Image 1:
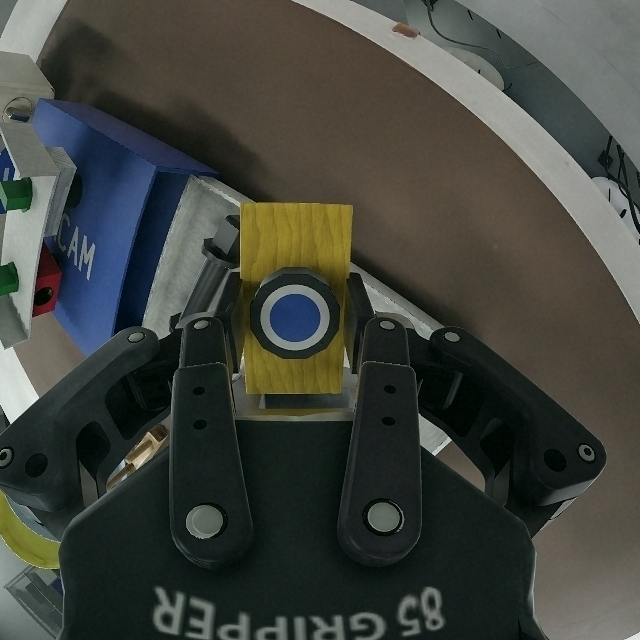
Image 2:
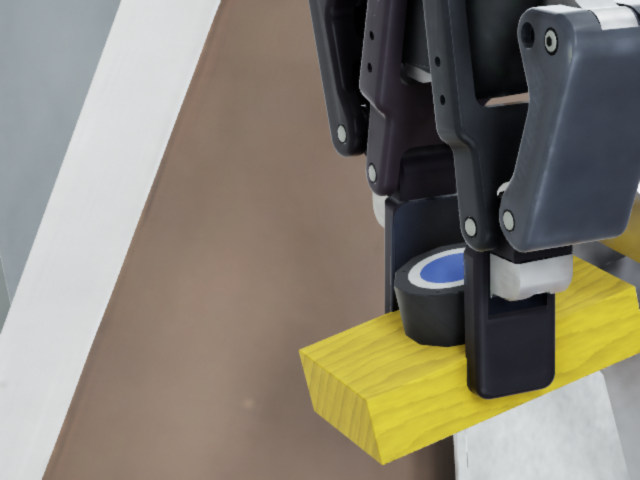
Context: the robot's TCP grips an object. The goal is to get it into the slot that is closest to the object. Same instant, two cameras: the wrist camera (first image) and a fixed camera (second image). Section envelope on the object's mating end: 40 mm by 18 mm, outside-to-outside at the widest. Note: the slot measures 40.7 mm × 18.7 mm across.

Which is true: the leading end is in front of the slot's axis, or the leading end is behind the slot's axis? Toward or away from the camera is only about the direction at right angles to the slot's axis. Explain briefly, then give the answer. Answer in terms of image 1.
Image 1: leading end at (293, 383), slot at (306, 397)
Image 2: leading end at (599, 295), slot at (605, 273)
Let g be the gap along the axis, d the offset away from image 1's camera, and s the offset to the right in image 1
s ≈ -5.6 mm
In image 1 it looks 6.1 mm out along the axis: 0.86 g + 0.51 d + 0.01 s = 6.1
In image 2 it looks 4.4 mm across the axis (down is positive): 0.87 d - 0.49 s = 4.4
Solving: g = 6.0 mm, d = 1.9 mm
So: Behind
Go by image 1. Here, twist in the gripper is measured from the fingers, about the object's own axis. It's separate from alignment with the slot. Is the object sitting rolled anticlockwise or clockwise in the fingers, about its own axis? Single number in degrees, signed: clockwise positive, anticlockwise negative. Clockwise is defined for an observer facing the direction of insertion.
-1
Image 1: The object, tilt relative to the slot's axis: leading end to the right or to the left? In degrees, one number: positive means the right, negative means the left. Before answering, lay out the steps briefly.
Leading end at (293, 383)
50 mm back along its center line: (294, 270)
If it were straight, that would be at (291, 270)
The difference has a component of 2.9 px to the right
At about 2.56 px/mm, that's 2.9 / 2.56 = 1.1 mm
Its back end leans asin(1.1 / 50) = 1° that way, so its leading end points to the left
So: -1
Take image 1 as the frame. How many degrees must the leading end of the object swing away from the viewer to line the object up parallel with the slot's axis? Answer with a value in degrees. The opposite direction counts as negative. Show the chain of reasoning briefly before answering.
If it were straight, the object would be seen about 61° from end-on
It's seen about 60° from end-on
Its back end leans 61 - 60 = 1° toward the viewer, so its leading end points away from the viewer
So: -1
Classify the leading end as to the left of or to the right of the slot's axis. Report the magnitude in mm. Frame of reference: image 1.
5.6 mm left
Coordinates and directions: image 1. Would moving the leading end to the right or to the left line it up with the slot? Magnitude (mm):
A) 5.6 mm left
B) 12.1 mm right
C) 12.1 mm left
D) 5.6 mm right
D
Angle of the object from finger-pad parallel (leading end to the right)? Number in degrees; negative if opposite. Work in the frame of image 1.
0
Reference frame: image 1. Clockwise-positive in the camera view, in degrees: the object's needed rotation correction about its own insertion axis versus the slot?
3°
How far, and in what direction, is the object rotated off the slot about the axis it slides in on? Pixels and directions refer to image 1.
3 degrees counterclockwise
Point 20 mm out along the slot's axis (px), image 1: (306, 356)
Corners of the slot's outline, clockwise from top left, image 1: (263, 387), (349, 386), (355, 407), (258, 408)
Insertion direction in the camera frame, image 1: [-0.01, 0.95, 0.30]
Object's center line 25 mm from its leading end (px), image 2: (516, 330)
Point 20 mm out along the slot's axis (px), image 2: (541, 303)
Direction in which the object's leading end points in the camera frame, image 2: [0.88, -0.35, 0.31]
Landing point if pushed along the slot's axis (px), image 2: (618, 286)
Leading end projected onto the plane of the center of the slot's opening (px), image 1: (294, 395)
